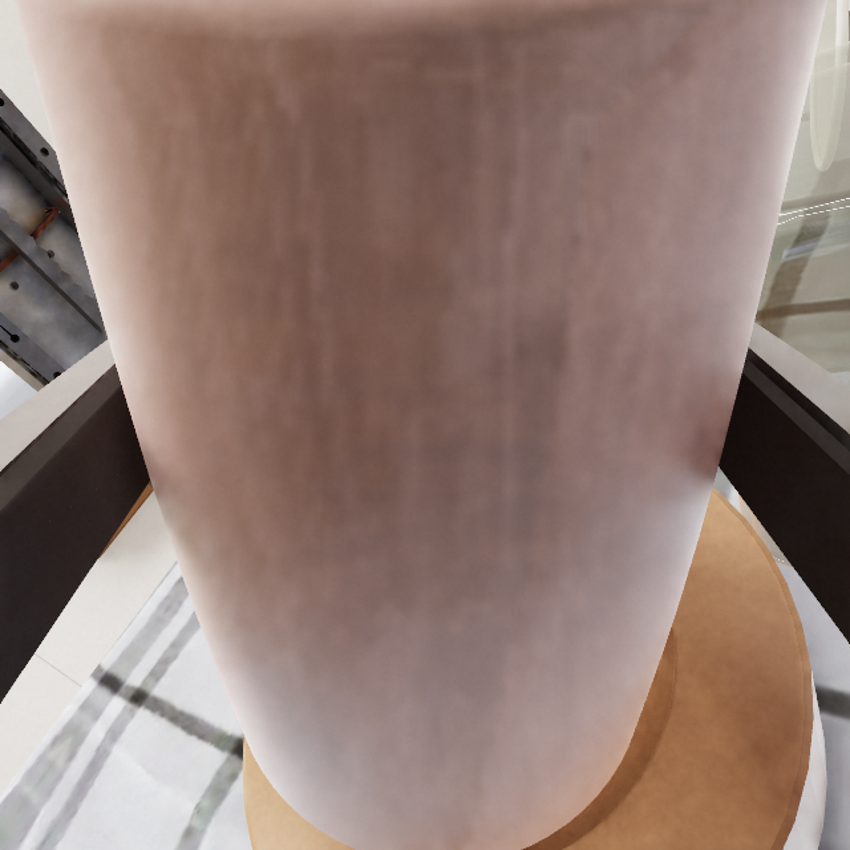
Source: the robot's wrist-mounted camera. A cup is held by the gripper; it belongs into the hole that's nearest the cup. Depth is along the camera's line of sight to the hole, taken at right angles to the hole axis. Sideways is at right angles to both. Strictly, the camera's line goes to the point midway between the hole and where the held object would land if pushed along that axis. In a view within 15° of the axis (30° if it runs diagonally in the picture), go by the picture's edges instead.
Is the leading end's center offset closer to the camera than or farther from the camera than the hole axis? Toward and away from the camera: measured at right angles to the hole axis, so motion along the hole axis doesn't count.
Closer

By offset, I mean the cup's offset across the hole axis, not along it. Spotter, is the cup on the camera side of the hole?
Yes

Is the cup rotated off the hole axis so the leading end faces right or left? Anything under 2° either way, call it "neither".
Left

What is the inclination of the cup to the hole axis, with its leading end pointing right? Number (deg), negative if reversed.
-20.1

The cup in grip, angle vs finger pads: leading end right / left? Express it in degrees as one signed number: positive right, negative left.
-0.2
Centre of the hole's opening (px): (479, 650)
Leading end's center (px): (437, 633)
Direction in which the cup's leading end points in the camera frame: [0.02, 0.73, 0.68]
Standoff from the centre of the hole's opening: 19.1 mm
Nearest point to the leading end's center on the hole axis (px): (441, 608)
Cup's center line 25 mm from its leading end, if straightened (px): (371, 565)
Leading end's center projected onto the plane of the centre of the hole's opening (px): (477, 674)
